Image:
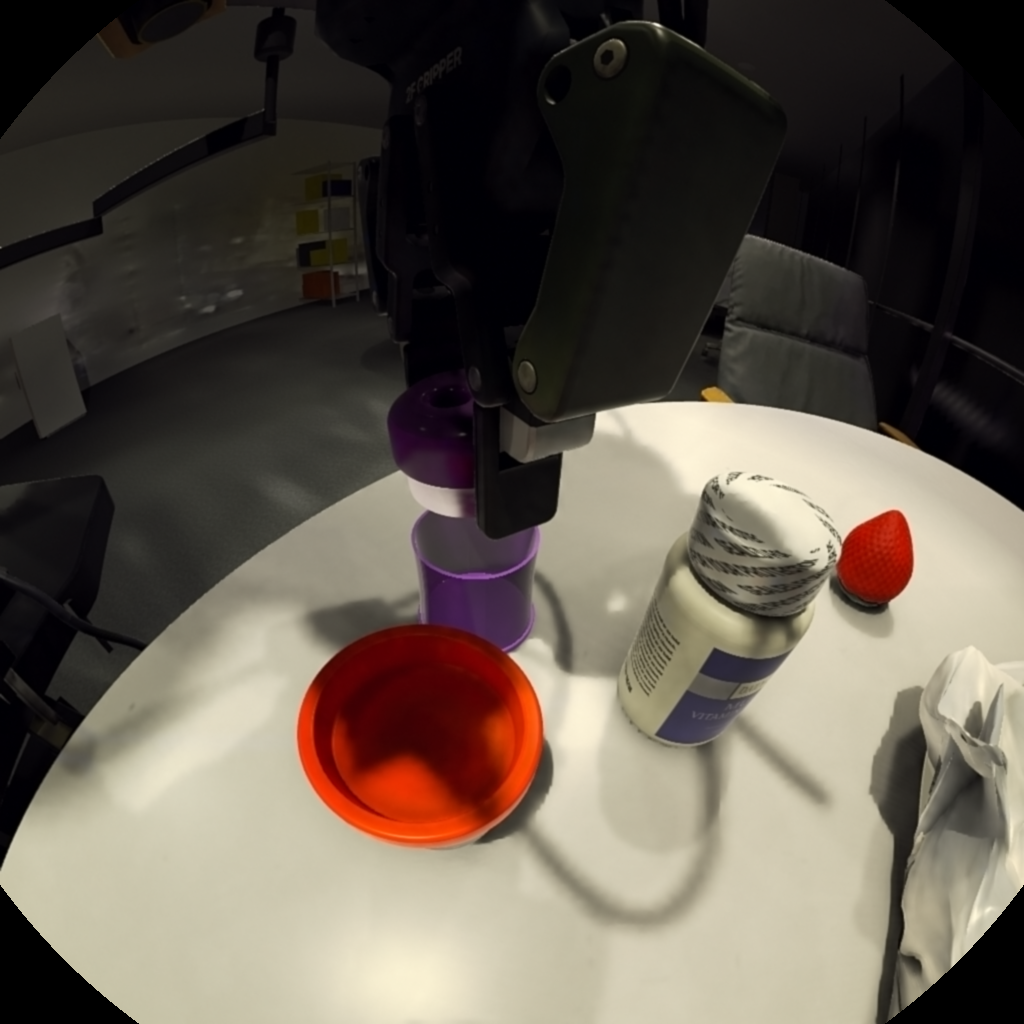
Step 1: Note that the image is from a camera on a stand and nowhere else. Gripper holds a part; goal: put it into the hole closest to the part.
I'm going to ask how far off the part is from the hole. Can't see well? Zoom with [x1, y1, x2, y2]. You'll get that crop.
[330, 330, 600, 600]
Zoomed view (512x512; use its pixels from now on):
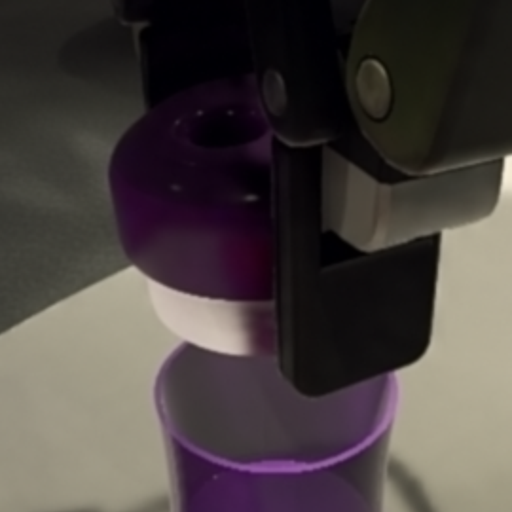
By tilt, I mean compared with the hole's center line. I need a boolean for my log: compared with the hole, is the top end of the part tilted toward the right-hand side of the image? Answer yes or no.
no
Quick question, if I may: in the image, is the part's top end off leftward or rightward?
It is off 4° leftward.
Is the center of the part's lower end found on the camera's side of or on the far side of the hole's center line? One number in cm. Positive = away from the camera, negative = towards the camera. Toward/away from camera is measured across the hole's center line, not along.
-0.04
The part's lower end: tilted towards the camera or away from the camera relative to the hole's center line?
away
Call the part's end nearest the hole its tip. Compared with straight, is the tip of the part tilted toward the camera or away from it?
The tip is tilted 2° away from the camera.
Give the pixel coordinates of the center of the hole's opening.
(276, 384)
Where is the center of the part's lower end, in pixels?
(273, 275)
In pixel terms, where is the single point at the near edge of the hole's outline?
(277, 468)
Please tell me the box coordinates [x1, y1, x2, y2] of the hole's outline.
[160, 317, 390, 467]
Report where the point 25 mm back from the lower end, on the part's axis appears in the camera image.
(261, 134)
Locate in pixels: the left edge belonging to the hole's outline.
(160, 385)
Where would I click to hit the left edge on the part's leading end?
(151, 284)
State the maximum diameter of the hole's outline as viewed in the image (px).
230 px
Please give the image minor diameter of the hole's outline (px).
149 px
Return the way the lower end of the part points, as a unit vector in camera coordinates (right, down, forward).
[0.02, 0.77, 0.64]
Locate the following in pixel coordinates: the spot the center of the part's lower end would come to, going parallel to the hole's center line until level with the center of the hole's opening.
(274, 386)
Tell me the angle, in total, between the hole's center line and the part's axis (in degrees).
5°
